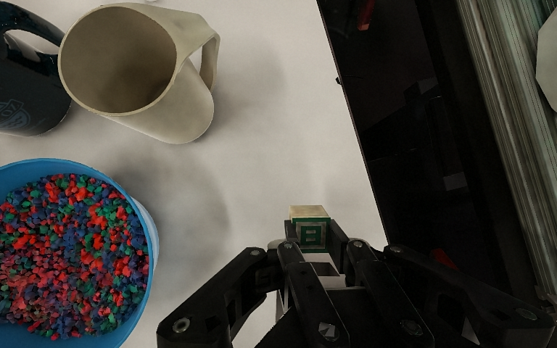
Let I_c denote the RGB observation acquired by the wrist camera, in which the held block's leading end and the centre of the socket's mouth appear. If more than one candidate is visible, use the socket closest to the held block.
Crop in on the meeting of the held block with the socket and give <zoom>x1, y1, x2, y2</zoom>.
<zoom>260, 200, 370, 310</zoom>
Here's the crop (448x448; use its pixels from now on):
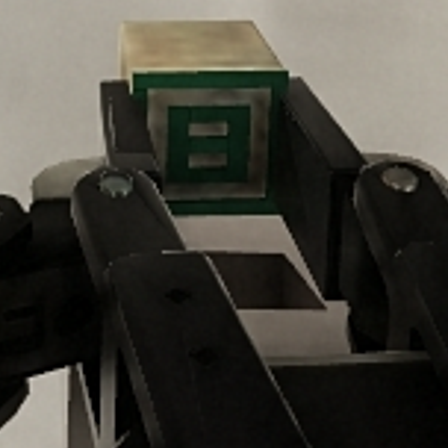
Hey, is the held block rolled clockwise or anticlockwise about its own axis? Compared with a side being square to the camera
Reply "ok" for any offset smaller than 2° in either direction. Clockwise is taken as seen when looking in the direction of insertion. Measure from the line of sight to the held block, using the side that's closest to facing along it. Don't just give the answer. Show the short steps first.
Across its leading end, its midline runs from [123, 178] to [263, 176]
Square to the camera, that would run from [123, 172] to [265, 182]
So it's rolled about 10° anticlockwise
Answer: anticlockwise
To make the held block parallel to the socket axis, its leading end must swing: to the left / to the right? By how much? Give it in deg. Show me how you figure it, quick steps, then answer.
Leading end at [193, 177]
20 mm back along its center line: [196, 83]
If it were straight, that would be at [195, 75]
The difference has a component of 1.3 px to the right
At about 5.12 px/mm, that's 1.3 / 5.12 = 0.3 mm
Its rear end leans asin(0.3 / 20) = 1° that way, so its leading end points to the left
Answer: right, 1°
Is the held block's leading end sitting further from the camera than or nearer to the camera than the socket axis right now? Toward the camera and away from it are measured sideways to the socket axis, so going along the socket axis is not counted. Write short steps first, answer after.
Leading end at [193, 177], socket at [228, 277]
Gap along the axis ≈ 17.2 mm
Pushed straight in, it lands at [191, 266]
Its miss has a component of 8.4 px further from the camera
Scale that way ≈ 1.83 px/mm
Offset = 8.4 / 1.83 = 4.6 mm
Answer: further
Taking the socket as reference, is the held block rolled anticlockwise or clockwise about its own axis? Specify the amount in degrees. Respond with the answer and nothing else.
anticlockwise, 1°
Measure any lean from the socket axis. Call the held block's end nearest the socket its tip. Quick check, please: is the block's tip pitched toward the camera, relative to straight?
No
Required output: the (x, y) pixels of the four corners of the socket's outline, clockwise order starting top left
[143, 249], [284, 252], [329, 310], [161, 307]
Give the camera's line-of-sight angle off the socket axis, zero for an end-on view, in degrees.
71°
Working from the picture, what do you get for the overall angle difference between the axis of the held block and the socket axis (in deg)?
15°
